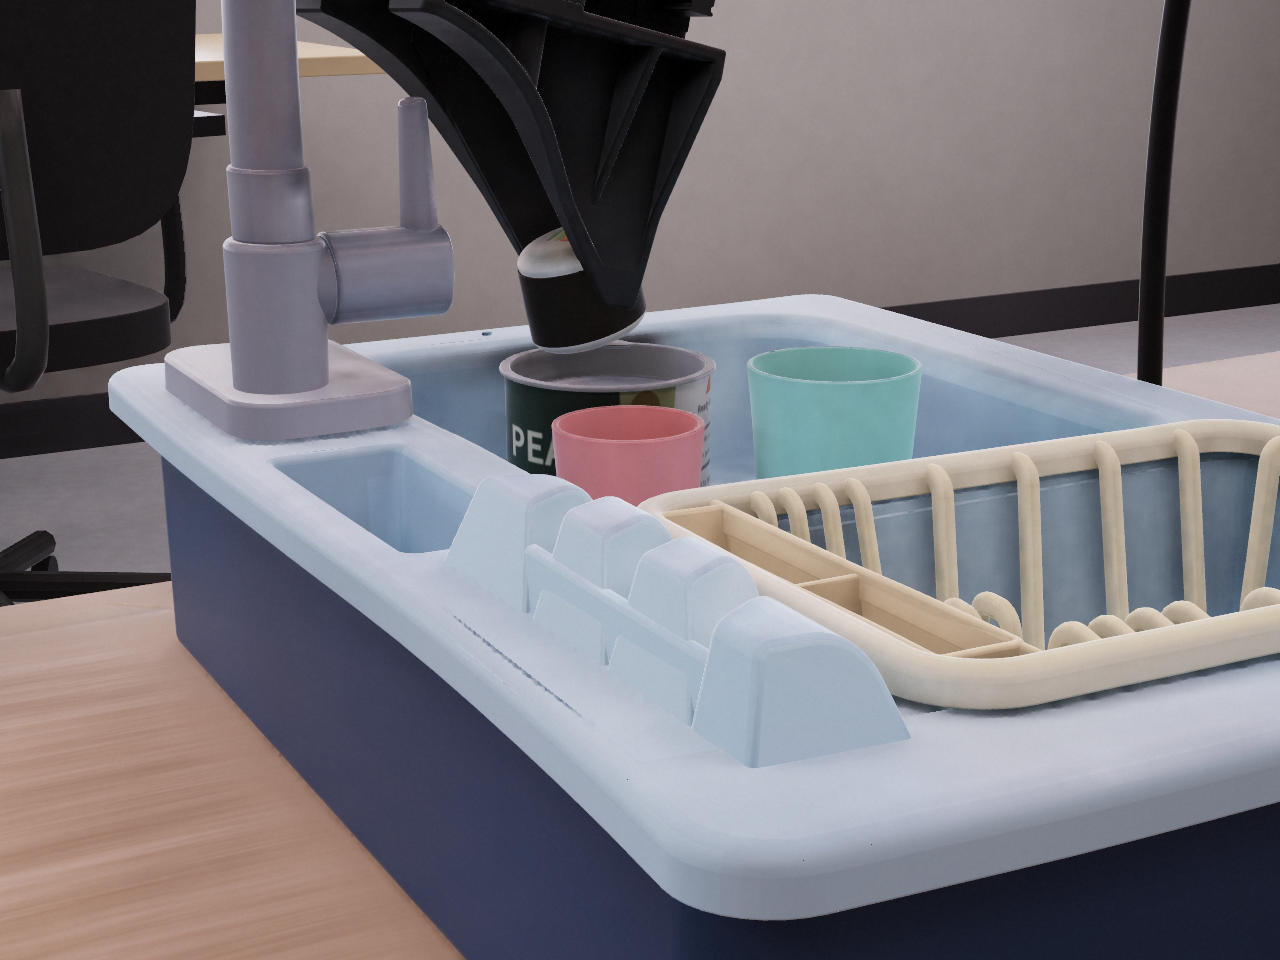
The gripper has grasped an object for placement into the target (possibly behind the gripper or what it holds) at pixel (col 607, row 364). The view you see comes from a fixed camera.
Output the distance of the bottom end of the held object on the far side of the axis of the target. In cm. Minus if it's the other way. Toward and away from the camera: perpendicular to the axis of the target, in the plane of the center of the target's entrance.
-0.13
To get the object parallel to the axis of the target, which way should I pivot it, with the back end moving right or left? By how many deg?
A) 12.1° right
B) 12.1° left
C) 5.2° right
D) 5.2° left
A
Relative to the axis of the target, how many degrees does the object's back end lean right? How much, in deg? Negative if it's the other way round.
-12.1
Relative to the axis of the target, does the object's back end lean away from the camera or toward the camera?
toward
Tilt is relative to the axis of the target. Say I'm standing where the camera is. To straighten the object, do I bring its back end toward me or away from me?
Away
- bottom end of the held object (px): (592, 336)
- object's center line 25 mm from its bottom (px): (573, 260)
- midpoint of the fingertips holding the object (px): (587, 301)
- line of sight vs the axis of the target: 77.9°
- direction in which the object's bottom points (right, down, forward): [0.21, 0.89, 0.40]
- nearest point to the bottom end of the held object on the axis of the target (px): (607, 335)
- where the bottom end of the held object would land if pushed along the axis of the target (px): (592, 365)
